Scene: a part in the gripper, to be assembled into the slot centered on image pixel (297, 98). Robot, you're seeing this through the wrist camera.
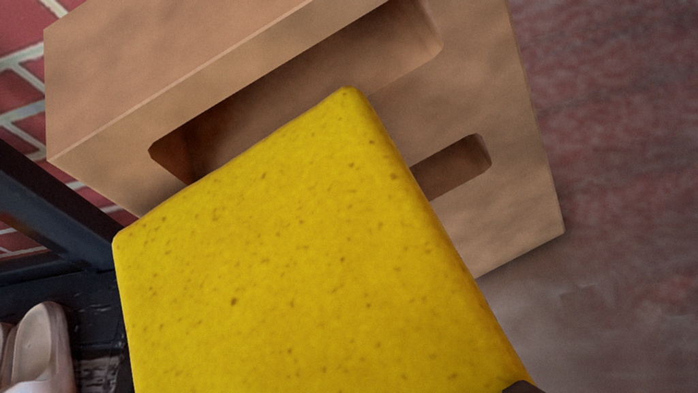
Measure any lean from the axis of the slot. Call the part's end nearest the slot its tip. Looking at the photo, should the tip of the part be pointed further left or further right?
It should be pointed further right.
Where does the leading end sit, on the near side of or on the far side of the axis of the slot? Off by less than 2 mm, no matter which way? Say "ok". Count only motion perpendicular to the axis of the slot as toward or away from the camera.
Far side
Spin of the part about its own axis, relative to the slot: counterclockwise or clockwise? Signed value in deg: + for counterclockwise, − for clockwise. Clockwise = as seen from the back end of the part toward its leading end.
1
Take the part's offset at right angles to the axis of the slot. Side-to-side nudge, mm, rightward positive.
17.9 mm
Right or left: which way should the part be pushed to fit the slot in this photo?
It should be pushed to the right.
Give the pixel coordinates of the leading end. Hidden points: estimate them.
[246, 176]
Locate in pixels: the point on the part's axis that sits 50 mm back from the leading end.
[310, 352]
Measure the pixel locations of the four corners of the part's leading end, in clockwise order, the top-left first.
[108, 232], [348, 76], [378, 122], [160, 260]
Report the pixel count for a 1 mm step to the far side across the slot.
3.1
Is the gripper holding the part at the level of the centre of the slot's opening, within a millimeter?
No
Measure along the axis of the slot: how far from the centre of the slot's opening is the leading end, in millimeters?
4.9 mm
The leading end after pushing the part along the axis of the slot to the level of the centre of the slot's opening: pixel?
[242, 162]
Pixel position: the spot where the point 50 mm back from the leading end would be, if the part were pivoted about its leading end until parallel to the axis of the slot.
[298, 357]
